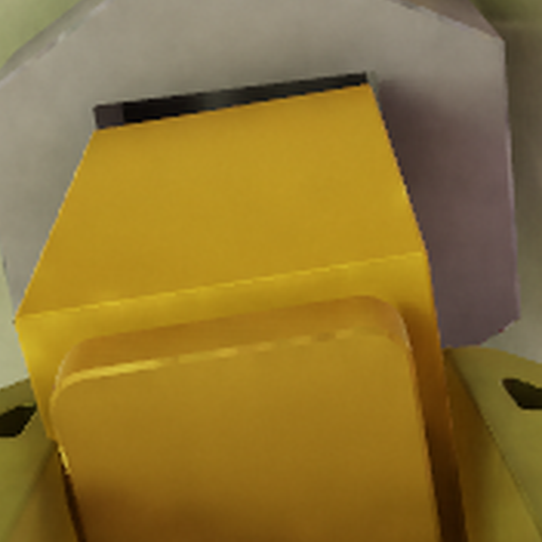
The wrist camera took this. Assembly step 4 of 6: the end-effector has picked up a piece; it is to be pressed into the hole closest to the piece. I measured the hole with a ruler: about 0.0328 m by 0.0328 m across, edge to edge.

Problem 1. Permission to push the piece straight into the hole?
No. Turn the piece 3 degrees clockwise, as seen from its rear end. Then push it straight in.

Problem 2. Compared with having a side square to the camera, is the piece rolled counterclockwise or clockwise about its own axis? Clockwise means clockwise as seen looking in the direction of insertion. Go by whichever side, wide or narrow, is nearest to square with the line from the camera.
Counterclockwise

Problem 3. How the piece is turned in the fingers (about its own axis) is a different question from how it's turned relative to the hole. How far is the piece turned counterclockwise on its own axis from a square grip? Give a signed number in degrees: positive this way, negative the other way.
7
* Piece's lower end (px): (255, 232)
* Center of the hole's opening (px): (252, 218)
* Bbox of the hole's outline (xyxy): [92, 70, 402, 352]
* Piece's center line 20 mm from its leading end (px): (255, 329)
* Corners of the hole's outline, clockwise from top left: (92, 105), (376, 70), (402, 323), (139, 352)
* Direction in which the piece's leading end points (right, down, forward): [0.00, -0.30, 0.95]
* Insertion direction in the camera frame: [0.01, -0.29, 0.96]
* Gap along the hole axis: 3 mm
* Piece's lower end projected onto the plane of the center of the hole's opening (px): (255, 220)
